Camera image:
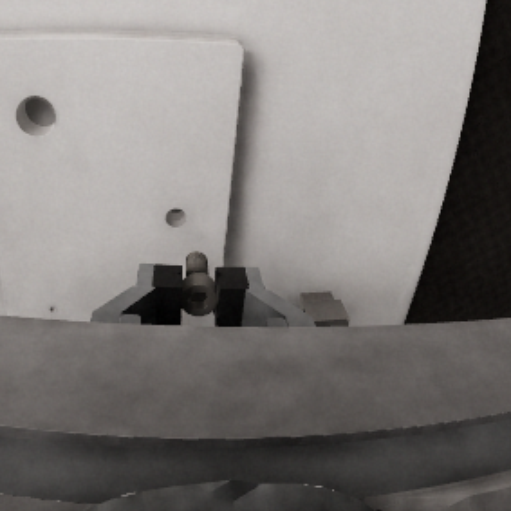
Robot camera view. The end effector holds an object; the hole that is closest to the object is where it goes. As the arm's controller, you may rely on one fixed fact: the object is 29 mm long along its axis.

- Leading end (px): (196, 260)

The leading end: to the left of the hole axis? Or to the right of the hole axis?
Right
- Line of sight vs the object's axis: 28 degrees

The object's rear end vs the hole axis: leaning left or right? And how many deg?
1 degree left
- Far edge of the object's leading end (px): (197, 269)
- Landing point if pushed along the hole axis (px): (193, 222)

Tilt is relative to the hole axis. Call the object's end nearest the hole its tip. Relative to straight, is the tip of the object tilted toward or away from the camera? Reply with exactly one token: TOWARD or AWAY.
AWAY
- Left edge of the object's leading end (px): (185, 260)

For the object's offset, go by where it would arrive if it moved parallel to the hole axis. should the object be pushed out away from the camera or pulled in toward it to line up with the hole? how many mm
pulled in toward the camera, 2.4 mm

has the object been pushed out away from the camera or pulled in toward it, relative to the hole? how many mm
pushed out away from the camera, 2.4 mm
